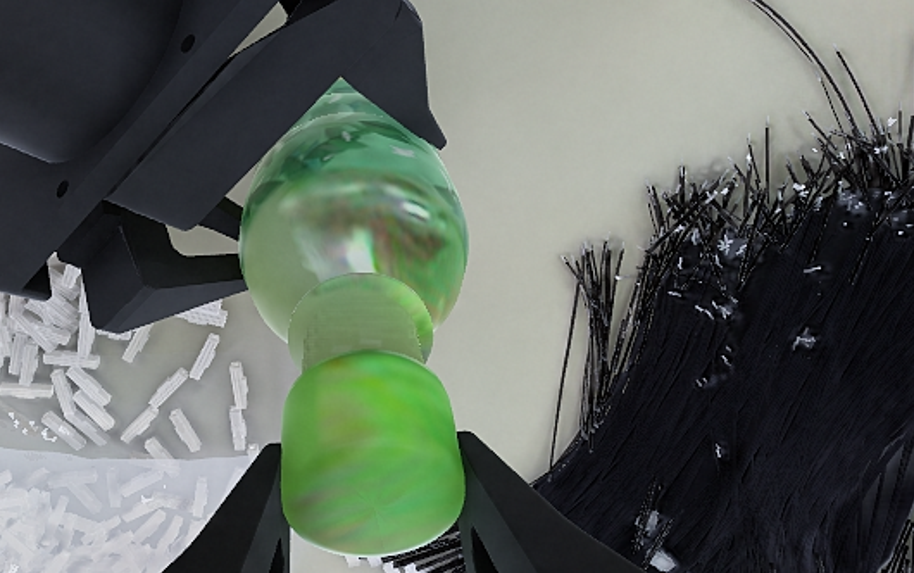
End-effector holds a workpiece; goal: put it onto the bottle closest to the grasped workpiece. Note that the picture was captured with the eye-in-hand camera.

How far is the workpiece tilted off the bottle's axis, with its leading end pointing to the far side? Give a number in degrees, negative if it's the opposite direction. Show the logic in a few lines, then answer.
Leading end at (366, 410)
10 mm back along its center line: (369, 456)
If it were straight, that would be at (368, 451)
The difference has a component of 6.0 px to the far side
At about 4.59 px/mm, that's 6.0 / 4.59 = 1.3 mm
Its rear end leans asin(1.3 / 10) = 7° that way, so its leading end points to the near side
Answer: -7
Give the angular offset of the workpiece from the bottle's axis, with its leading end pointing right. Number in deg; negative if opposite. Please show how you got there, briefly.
Leading end at (366, 410)
10 mm back along its center line: (369, 456)
If it were straight, that would be at (368, 451)
The difference has a component of 1.0 px right
At about 6.0 px/mm, that's 1.0 / 6.0 = 0.2 mm
Its rear end leans asin(0.2 / 10) = 1° that way, so its leading end points left
Answer: -1
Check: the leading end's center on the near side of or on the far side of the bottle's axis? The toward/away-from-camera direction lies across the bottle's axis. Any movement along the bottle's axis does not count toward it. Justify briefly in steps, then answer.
Leading end at (366, 410), bottle at (364, 392)
Gap along the axis ≈ 5.6 mm
Pushed straight on, it lands at (364, 389)
Its miss has a component of 3.1 px to the near side
Scale that way ≈ 4.26 px/mm
Offset = 3.1 / 4.26 = 0.7 mm
Answer: near side
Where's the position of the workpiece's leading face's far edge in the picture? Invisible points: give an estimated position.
(369, 464)
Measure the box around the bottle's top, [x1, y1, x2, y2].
[300, 338, 428, 442]
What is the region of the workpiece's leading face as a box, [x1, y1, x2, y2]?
[282, 348, 448, 464]
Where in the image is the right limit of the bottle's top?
(429, 388)
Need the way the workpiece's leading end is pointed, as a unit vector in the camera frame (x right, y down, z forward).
[-0.04, -0.51, 0.86]
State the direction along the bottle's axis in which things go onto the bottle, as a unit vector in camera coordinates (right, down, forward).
[-0.01, -0.40, 0.92]
